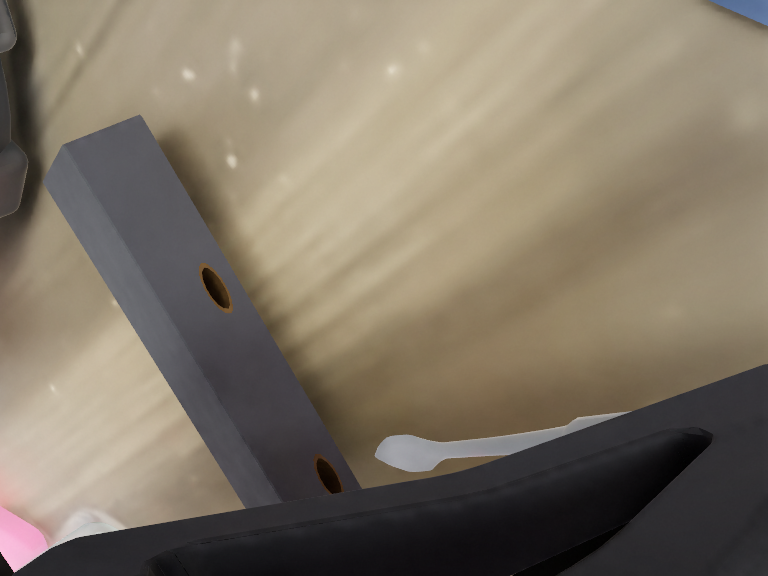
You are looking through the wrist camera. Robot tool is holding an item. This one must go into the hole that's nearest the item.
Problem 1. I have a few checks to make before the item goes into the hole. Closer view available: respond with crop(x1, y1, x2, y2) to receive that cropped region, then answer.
crop(220, 350, 430, 560)
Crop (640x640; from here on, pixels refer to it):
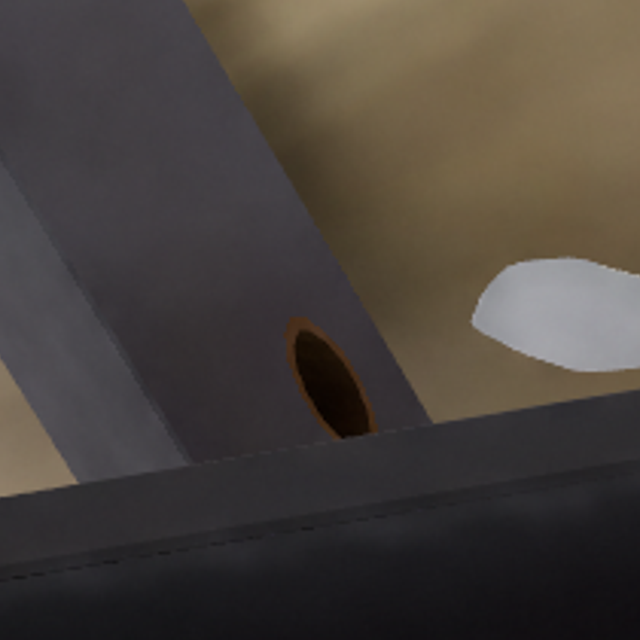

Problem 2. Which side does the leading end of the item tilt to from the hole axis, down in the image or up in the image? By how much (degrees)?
Down, 4°

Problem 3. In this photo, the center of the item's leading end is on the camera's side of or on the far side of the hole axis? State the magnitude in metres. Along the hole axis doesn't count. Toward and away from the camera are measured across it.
Camera's side, 0.0034 m

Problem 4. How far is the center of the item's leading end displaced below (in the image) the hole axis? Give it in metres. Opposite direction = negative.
-0.0047

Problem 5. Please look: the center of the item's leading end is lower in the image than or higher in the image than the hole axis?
Higher

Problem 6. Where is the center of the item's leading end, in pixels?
x=474, y=323

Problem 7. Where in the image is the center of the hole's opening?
x=332, y=389

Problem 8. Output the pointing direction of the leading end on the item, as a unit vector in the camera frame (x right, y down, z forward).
[-0.53, 0.24, 0.81]

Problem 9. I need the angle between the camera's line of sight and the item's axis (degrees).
32°

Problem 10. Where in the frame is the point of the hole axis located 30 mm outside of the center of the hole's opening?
x=582, y=414

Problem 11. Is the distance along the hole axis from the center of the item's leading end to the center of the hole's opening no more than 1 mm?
No

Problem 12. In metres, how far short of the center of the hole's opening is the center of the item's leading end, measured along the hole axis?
0.0229 m

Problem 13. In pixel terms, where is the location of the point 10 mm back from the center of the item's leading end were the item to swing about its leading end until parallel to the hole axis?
x=568, y=328

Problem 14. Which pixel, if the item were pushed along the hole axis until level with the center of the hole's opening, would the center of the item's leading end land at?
x=295, y=316

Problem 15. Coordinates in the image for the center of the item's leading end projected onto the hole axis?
x=515, y=407
